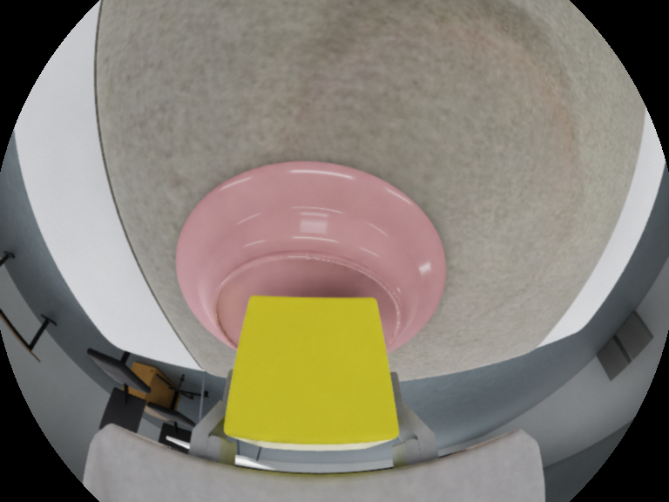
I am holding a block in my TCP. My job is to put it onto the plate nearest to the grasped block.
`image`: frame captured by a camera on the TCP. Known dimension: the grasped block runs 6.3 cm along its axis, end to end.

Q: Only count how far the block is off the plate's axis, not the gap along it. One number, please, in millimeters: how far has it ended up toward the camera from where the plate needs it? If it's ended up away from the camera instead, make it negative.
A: +20.1 mm

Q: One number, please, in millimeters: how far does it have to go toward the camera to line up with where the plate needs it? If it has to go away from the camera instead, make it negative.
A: -20.1 mm

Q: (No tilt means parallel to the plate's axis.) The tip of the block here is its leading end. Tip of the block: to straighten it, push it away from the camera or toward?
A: Away

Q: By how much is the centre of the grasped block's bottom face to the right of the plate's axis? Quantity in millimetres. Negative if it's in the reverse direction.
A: 4.5

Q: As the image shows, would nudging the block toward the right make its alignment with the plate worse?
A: Yes

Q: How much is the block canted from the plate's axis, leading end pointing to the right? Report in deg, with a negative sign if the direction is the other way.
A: -0.7

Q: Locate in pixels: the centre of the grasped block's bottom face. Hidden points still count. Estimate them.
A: [313, 329]

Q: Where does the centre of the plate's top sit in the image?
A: [305, 331]

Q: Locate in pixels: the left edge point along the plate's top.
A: [219, 322]

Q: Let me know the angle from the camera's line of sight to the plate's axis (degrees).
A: 53.9

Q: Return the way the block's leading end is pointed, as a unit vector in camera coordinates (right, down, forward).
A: [-0.04, -0.64, 0.77]

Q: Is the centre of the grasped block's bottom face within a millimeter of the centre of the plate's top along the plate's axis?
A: no

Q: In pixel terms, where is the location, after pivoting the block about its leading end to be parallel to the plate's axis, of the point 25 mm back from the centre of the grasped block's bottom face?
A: [312, 370]

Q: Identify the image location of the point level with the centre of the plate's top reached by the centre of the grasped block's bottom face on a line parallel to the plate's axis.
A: [314, 311]

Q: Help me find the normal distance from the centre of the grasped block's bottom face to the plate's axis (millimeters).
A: 20.6
